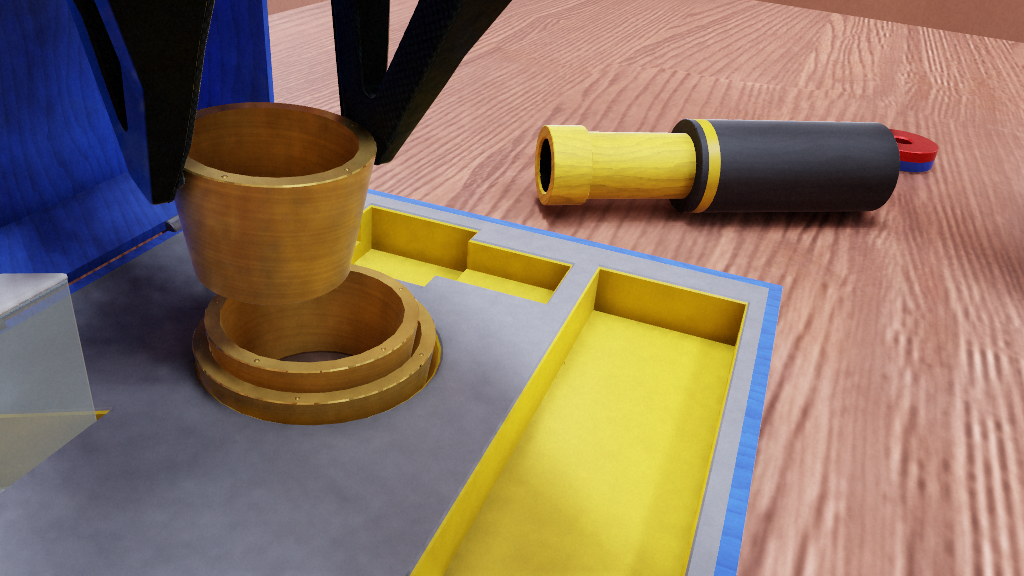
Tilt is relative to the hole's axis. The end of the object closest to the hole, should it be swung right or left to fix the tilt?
It should be swung right.
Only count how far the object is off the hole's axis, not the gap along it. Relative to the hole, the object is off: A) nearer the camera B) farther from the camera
A
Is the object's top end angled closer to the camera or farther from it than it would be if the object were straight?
It's angled closer to the camera.
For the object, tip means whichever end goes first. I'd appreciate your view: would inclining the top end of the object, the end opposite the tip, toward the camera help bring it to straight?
No
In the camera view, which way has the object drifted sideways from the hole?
To the left
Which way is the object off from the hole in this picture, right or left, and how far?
Left, 8.6 mm
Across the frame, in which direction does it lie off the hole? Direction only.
left
